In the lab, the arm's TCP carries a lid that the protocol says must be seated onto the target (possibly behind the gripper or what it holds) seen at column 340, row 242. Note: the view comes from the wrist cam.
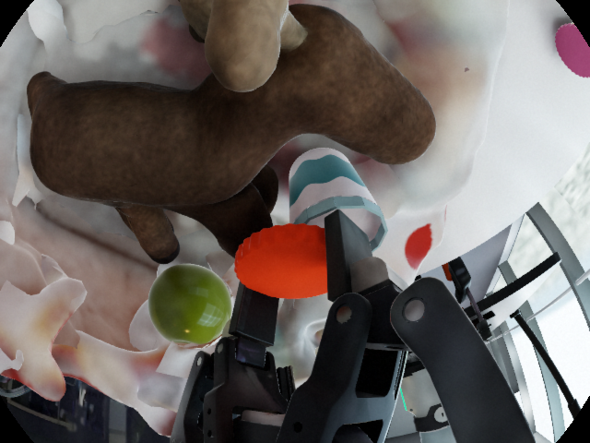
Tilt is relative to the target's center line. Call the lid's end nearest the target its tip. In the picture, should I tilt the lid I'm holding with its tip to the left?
Yes

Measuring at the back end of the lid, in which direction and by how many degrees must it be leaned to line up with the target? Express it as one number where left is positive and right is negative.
-4.3°

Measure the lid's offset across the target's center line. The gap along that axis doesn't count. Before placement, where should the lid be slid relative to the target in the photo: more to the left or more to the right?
It should be slid more to the right.

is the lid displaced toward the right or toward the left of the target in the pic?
toward the left
